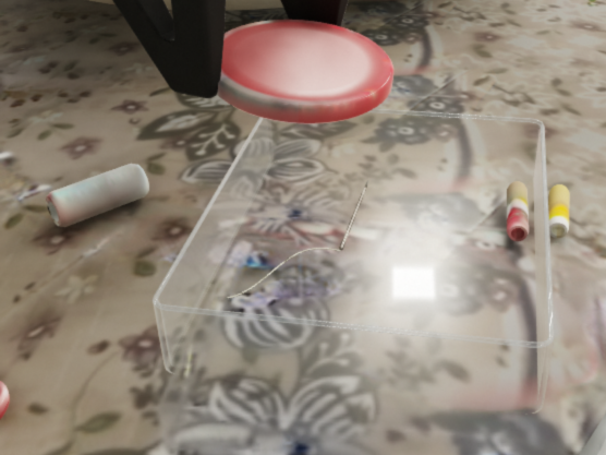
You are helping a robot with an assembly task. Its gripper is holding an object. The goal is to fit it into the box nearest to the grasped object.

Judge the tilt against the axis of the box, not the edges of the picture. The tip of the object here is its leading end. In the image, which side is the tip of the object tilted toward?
Left

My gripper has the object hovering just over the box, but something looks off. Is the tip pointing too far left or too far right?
Too far left.

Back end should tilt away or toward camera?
away

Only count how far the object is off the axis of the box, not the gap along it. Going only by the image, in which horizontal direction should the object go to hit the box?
Rightward

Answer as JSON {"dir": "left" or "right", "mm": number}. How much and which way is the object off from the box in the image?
{"dir": "left", "mm": 19.7}

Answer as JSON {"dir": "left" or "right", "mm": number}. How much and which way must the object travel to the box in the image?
{"dir": "right", "mm": 19.7}

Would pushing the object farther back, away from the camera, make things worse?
Yes

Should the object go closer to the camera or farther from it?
Closer
